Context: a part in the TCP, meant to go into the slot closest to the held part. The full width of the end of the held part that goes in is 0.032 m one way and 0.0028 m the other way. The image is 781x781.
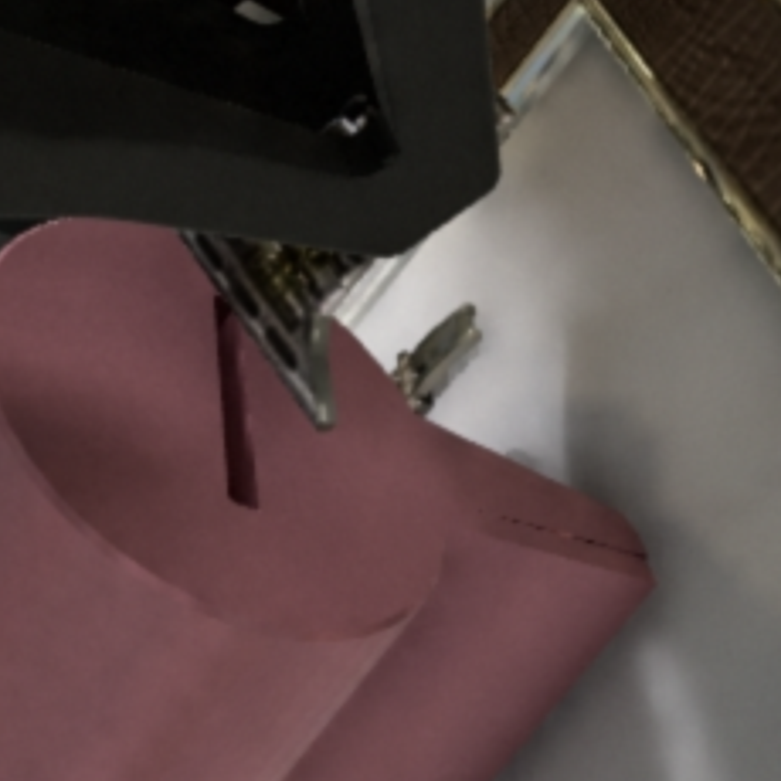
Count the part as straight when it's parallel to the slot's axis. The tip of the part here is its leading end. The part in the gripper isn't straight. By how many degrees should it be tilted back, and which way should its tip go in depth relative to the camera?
7.5°, tip away from the camera
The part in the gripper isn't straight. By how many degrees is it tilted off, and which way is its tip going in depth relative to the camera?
7.5°, tip toward the camera
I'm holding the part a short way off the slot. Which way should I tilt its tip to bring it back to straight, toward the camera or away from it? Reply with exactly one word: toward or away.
away
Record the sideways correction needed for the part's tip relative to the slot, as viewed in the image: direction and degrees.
Right, 4.8°
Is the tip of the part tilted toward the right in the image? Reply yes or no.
no
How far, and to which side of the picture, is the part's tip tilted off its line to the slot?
4.8° to the left
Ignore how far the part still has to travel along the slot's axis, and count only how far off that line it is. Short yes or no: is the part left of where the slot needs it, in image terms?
Yes
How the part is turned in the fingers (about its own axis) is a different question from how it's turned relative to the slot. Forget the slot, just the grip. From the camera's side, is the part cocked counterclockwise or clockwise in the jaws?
counterclockwise
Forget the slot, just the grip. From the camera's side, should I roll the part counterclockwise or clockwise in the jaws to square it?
clockwise
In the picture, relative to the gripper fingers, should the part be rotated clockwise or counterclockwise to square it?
It should be rotated clockwise.
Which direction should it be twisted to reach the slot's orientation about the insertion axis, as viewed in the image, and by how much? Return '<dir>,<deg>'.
clockwise,32.1
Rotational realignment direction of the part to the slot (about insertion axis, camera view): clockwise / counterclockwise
clockwise
